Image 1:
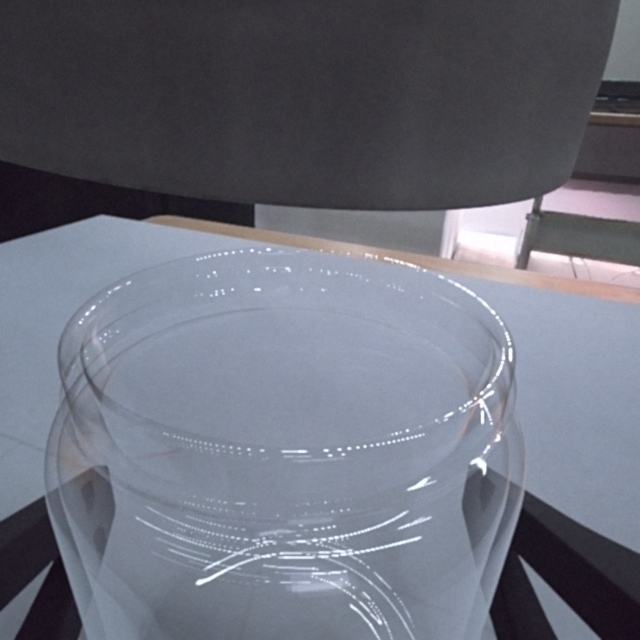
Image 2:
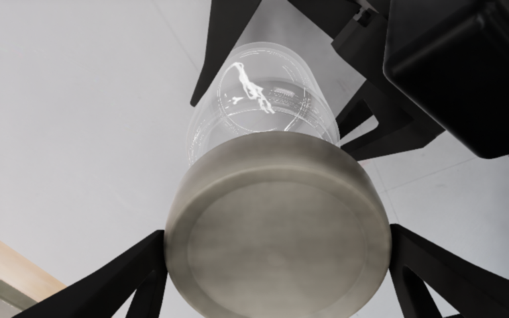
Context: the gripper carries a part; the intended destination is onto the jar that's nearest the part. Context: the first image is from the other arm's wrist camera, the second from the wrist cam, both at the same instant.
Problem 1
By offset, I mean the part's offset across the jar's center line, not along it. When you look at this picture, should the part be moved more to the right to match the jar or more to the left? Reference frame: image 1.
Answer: right

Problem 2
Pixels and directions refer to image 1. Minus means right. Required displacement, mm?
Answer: -5 mm

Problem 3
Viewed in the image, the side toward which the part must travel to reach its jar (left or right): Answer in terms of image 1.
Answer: Right

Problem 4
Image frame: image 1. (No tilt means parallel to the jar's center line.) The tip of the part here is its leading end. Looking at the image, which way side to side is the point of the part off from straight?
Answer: Left

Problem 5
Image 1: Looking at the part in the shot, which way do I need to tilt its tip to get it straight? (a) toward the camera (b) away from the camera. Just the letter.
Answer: a
